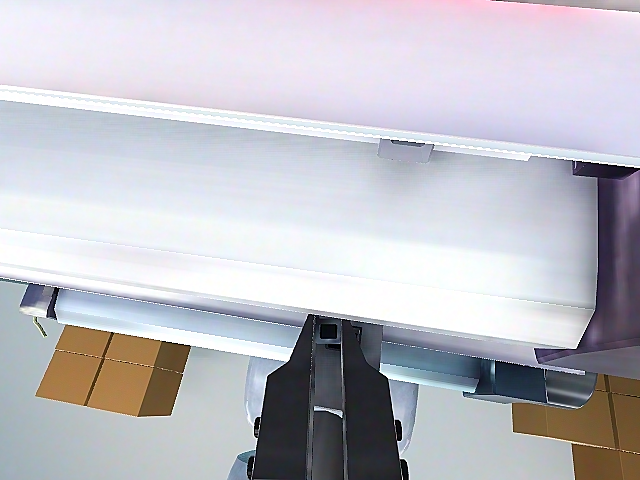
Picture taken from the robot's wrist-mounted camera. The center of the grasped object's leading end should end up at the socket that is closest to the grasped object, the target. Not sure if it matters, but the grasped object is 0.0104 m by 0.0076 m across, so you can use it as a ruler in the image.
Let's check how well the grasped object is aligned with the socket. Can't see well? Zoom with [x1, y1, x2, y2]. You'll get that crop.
[280, 280, 400, 400]
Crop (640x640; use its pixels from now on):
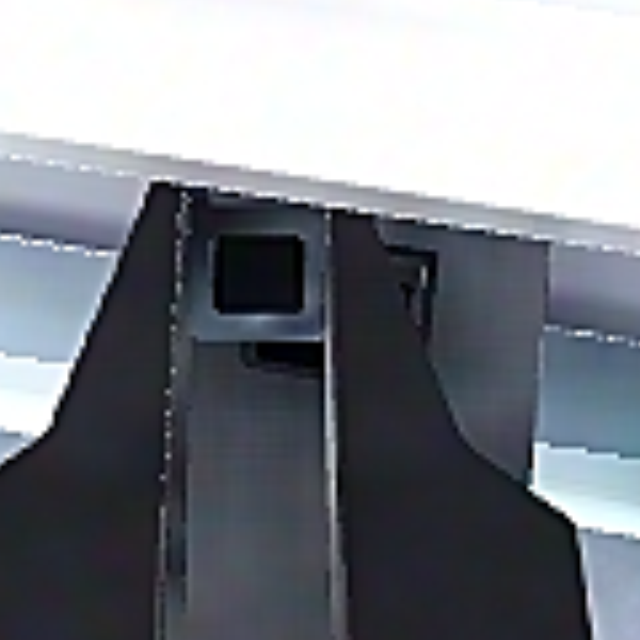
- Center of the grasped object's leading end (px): (259,294)
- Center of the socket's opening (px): (339,308)
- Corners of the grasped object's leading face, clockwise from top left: (188,247), (329,247), (332,343), (186,343)
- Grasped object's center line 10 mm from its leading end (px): (257,224)
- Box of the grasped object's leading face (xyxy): [186, 247, 332, 343]
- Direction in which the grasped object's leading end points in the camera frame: [0.03, 0.68, 0.74]
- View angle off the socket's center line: 9.7°

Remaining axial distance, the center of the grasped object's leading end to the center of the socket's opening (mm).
Can't tell exactly when looking along the axis: roughly 3 to 20 mm. A look from the side would help.
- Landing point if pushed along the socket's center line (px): (258,319)
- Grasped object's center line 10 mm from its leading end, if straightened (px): (260,269)

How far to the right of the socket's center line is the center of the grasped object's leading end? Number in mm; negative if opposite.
-6

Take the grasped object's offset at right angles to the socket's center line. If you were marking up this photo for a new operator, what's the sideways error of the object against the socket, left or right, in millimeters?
Left, 6 mm

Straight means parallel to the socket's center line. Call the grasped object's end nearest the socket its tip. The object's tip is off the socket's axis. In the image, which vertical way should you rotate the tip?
Up

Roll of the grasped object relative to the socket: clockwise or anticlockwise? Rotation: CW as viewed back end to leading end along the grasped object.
Anticlockwise

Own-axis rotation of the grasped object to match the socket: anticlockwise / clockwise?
Clockwise

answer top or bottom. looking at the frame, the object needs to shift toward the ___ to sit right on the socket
top
